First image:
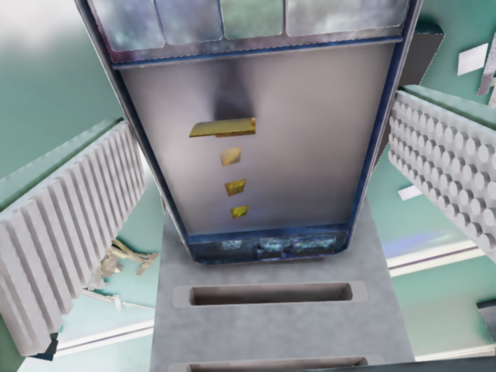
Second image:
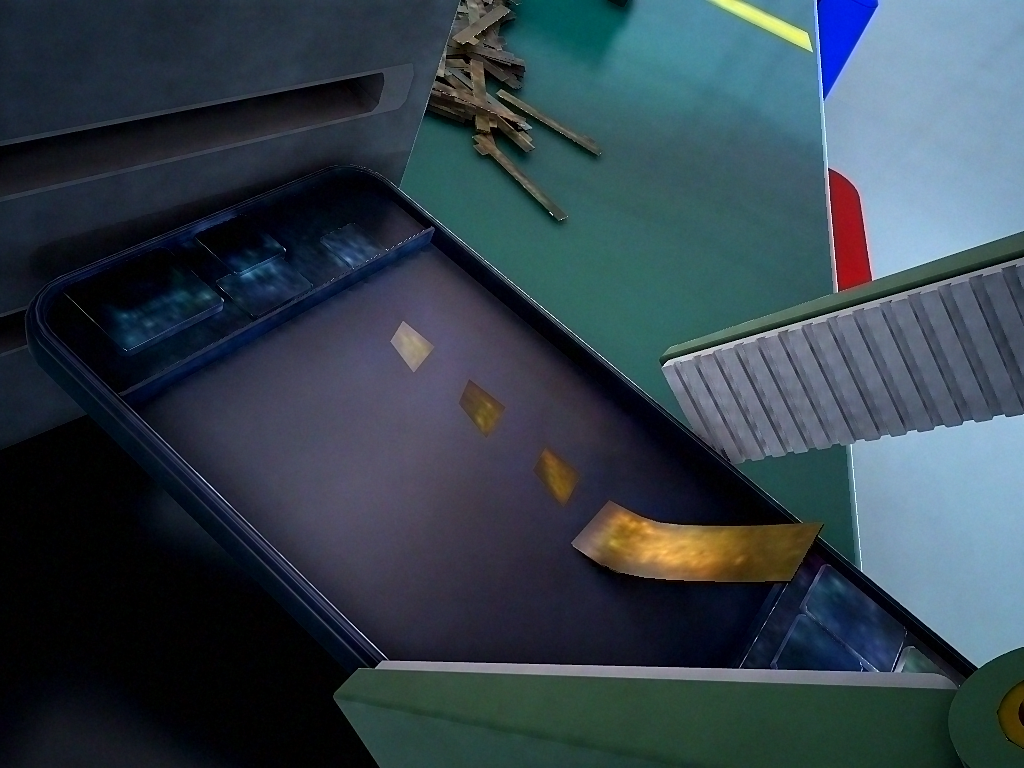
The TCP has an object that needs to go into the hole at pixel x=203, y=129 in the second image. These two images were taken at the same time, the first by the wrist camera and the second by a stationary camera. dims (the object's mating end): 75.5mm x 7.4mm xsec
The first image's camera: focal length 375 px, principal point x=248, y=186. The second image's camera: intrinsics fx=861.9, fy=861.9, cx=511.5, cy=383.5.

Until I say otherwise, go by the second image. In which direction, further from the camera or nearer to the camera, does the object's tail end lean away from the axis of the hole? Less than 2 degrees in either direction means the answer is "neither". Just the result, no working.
further

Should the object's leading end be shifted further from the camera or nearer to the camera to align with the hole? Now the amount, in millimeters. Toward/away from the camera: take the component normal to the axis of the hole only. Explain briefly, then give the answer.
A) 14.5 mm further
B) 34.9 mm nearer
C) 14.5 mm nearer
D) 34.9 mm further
The second image: leading end at x=205, y=226, hole at x=203, y=129
The first image: leading end at x=269, y=255, hole at x=271, y=293
Let g be the gap along the axis, d the offset away from the second image's camera, and s the offset to the right in the second image
s ≈ -10.8 mm
In the second image it looks 11.8 mm out along the axis: 0.76 g + 0.65 d + 0.03 s = 11.8
In the first image it looks -5.7 mm across the axis (right is positive): -0.82 d - 0.57 s = -5.7
Solving: g = 3.6 mm, d = 14.5 mm
Final answer: C

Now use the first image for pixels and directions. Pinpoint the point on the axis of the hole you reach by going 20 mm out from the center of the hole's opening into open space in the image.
x=276, y=276

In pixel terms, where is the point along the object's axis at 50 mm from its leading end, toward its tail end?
x=265, y=197

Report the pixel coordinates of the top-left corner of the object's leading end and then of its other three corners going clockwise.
x=202, y=253, x=336, y=243, x=339, y=256, x=202, y=267

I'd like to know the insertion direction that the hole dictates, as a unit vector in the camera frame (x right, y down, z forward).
[-0.04, 0.60, 0.80]

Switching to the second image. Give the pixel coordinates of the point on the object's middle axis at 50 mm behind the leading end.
x=410, y=408

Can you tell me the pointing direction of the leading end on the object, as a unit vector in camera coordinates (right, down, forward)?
[-0.75, -0.64, 0.19]

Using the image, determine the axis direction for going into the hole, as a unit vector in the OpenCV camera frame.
[-0.67, -0.69, 0.27]

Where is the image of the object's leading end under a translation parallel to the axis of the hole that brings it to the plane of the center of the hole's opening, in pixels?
x=193, y=212

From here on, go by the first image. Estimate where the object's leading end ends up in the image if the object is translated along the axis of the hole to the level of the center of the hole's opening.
x=268, y=258

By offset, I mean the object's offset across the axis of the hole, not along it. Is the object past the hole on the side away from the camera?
Yes

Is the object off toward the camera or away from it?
away
